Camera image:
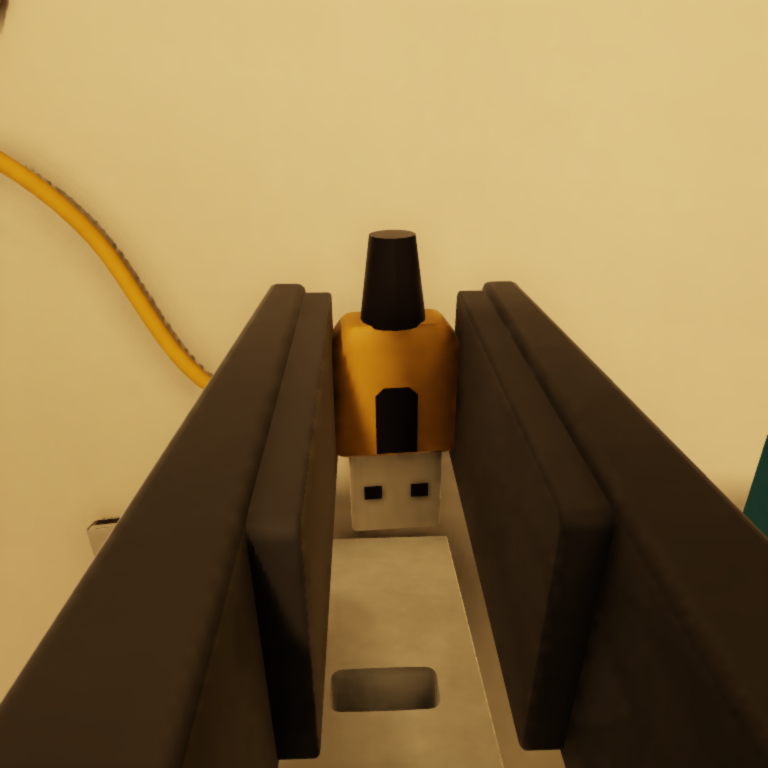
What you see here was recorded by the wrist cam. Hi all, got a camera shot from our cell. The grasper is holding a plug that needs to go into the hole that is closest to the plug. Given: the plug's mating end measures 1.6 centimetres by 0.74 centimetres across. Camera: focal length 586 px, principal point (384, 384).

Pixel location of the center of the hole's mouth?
(384, 688)

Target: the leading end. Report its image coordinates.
(394, 518)

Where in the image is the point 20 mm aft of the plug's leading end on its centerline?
(393, 388)

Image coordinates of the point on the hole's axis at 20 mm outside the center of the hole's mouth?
(382, 581)

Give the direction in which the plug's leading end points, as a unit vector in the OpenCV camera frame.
[0.02, 0.91, 0.42]

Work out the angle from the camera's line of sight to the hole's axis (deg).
46

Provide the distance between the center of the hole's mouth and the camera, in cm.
10.7 cm

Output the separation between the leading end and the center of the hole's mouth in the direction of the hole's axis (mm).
33

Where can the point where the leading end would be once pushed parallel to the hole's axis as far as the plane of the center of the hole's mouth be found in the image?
(397, 710)

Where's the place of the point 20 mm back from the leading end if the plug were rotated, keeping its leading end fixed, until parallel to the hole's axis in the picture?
(393, 380)

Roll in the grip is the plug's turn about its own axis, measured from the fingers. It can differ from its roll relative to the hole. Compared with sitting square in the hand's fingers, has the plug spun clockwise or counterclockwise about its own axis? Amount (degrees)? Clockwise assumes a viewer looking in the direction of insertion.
3° counterclockwise

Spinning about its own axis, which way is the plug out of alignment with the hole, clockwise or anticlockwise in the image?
It's out anticlockwise.

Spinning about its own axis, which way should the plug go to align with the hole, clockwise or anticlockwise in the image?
It should go clockwise.

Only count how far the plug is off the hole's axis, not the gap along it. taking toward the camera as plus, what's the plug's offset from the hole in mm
+4 mm

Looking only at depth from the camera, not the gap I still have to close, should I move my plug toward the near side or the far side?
Toward the far side.

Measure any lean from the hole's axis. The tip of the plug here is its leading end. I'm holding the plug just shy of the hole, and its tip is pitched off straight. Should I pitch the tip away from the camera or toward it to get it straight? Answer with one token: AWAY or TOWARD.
TOWARD
